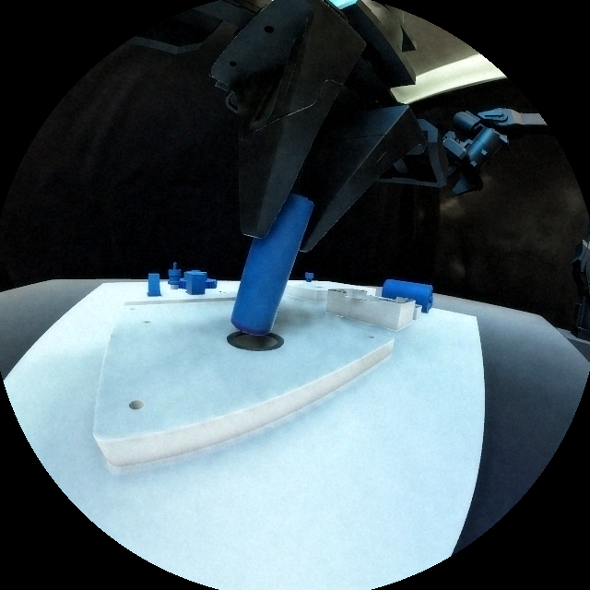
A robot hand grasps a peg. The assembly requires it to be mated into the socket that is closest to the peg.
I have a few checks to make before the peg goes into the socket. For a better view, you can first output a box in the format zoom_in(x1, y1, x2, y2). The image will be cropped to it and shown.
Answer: zoom_in(150, 160, 360, 370)
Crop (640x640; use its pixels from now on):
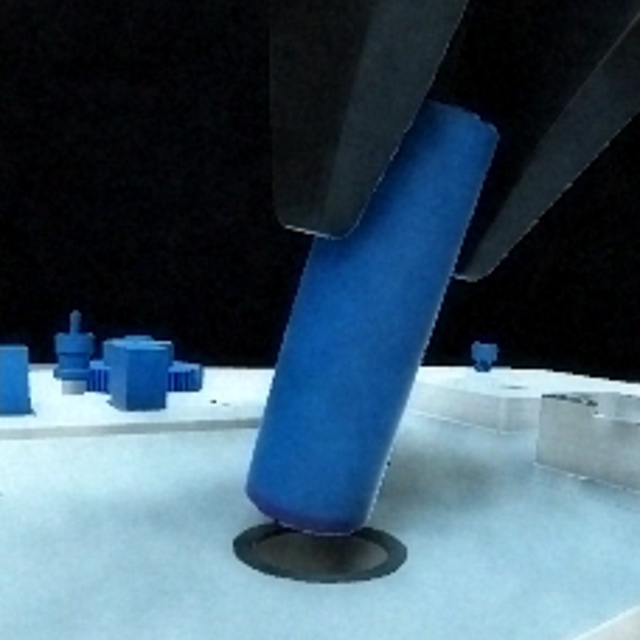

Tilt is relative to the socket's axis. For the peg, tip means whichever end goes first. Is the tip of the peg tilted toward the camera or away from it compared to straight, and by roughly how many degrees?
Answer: Away from the camera, 9°

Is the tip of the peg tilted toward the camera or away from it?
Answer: away

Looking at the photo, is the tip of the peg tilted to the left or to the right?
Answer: To the left.

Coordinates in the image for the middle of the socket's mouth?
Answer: (321, 547)

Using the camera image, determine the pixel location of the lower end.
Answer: (306, 503)

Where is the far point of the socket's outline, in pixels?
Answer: (321, 525)

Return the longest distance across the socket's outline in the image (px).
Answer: 137 px

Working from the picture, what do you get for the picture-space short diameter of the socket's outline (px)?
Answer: 49 px

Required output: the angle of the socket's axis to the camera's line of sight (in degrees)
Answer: 69°

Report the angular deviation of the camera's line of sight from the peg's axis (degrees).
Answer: 65°

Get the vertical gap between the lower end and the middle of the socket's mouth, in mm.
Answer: 5.1 mm

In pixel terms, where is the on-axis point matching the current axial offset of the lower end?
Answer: (322, 508)

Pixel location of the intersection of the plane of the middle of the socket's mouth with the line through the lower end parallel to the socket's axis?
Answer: (305, 541)

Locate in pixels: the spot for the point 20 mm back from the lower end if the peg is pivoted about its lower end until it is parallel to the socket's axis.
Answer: (314, 341)

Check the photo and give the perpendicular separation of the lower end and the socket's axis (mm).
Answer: 2.8 mm

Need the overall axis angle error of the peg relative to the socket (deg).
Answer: 16°
